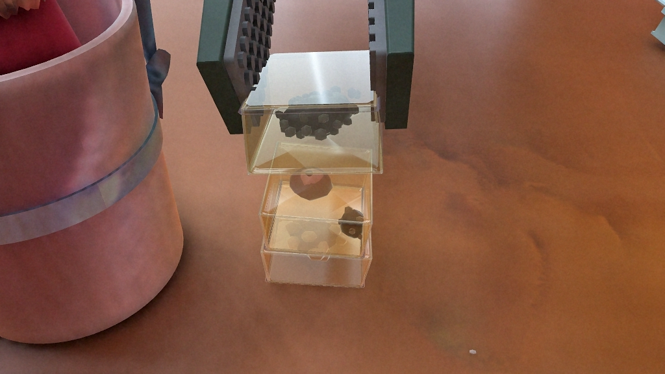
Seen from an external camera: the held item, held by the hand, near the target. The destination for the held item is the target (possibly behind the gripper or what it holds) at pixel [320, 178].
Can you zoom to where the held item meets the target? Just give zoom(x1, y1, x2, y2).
zoom(130, 30, 420, 320)
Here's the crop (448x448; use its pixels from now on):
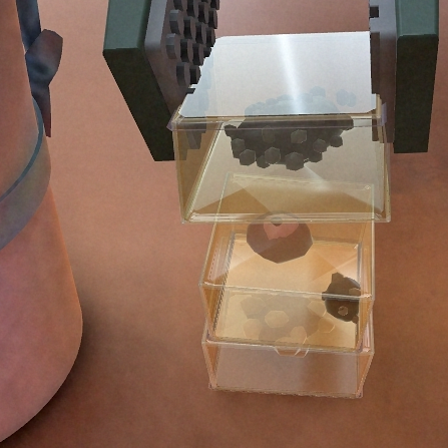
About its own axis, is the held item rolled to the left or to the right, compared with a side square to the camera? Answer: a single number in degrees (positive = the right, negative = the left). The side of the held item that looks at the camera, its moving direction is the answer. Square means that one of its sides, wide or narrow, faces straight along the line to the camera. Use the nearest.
-8
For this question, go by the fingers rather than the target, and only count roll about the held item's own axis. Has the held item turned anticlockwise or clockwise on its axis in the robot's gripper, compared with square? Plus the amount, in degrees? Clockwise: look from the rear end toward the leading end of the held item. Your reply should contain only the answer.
1 degree clockwise
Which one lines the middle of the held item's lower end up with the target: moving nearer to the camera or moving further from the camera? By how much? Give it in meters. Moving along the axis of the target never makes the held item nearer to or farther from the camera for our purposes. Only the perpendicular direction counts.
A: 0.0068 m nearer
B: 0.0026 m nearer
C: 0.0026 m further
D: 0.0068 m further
D
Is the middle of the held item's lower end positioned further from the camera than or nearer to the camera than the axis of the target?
Nearer
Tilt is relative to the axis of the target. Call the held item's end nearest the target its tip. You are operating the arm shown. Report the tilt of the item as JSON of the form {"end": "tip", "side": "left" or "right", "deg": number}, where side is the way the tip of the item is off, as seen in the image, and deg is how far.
{"end": "tip", "side": "right", "deg": 7}
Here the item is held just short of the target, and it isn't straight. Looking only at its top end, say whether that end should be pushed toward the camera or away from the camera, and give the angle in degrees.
Toward the camera, 6°
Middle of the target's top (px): [294, 230]
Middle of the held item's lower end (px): [295, 166]
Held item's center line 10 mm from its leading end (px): [289, 107]
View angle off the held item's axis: 59 degrees
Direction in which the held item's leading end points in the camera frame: [0.07, 0.80, 0.60]
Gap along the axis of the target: 0.0192 m
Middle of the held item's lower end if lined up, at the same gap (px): [298, 141]
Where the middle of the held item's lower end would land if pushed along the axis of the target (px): [290, 255]
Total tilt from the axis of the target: 9 degrees
